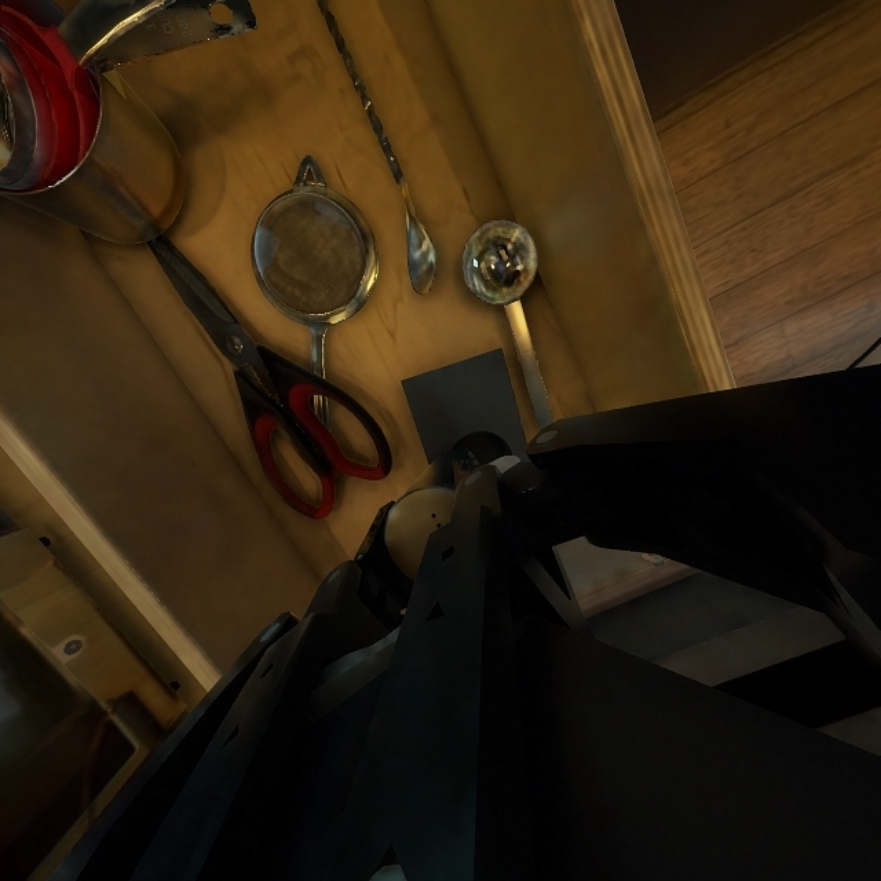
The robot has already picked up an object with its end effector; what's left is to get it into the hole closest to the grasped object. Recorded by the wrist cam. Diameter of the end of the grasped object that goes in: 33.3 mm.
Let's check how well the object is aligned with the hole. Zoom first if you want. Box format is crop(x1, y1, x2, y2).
crop(300, 350, 550, 600)
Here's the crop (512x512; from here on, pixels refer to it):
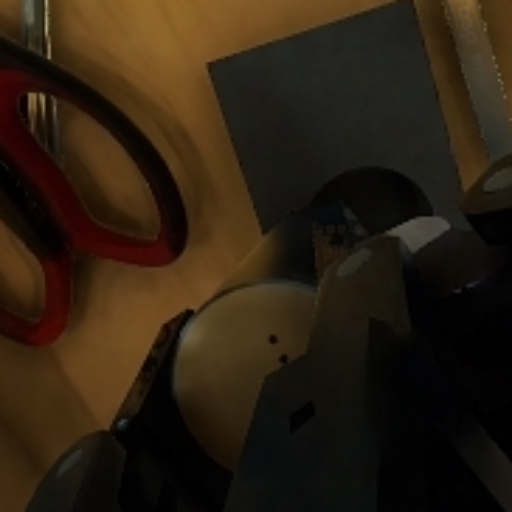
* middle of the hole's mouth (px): [369, 232]
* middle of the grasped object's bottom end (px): [316, 262]
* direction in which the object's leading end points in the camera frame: [0.12, -0.09, 0.99]
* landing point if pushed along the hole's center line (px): [316, 258]
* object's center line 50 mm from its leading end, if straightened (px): [324, 343]

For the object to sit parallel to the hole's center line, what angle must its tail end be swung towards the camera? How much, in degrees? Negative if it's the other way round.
-7

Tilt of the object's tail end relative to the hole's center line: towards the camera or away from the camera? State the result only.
towards

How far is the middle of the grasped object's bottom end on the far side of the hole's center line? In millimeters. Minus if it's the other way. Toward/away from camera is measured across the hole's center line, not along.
4

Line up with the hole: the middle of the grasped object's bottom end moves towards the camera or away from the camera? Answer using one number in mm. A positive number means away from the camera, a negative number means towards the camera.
-4

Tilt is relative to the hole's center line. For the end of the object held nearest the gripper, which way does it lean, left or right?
left

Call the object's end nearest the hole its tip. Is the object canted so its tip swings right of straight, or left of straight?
Right
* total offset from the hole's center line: 17 mm
